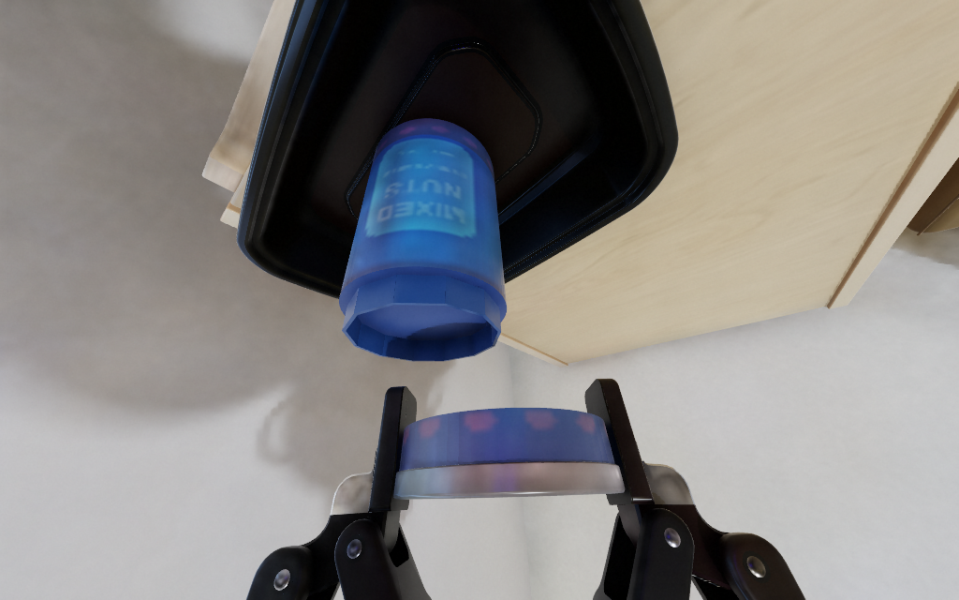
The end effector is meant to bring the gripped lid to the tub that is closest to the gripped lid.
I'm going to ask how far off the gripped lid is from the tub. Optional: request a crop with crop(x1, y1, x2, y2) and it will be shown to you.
crop(210, 90, 700, 580)
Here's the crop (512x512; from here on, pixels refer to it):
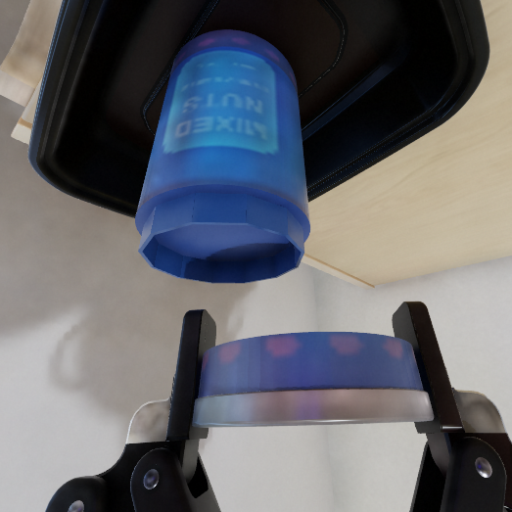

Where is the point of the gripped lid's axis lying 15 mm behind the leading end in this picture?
(309, 405)

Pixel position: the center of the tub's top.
(225, 260)

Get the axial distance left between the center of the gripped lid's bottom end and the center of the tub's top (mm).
37.4 mm

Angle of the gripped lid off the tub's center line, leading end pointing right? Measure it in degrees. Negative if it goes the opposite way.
+1

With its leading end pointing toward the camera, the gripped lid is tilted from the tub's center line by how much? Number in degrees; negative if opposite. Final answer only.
-5

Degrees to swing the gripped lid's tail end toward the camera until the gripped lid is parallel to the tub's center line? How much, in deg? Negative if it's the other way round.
-5

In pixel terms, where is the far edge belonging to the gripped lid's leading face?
(296, 370)

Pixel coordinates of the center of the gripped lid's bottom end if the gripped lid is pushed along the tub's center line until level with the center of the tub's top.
(299, 260)

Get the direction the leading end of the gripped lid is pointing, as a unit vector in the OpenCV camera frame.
[-0.02, -0.82, 0.57]
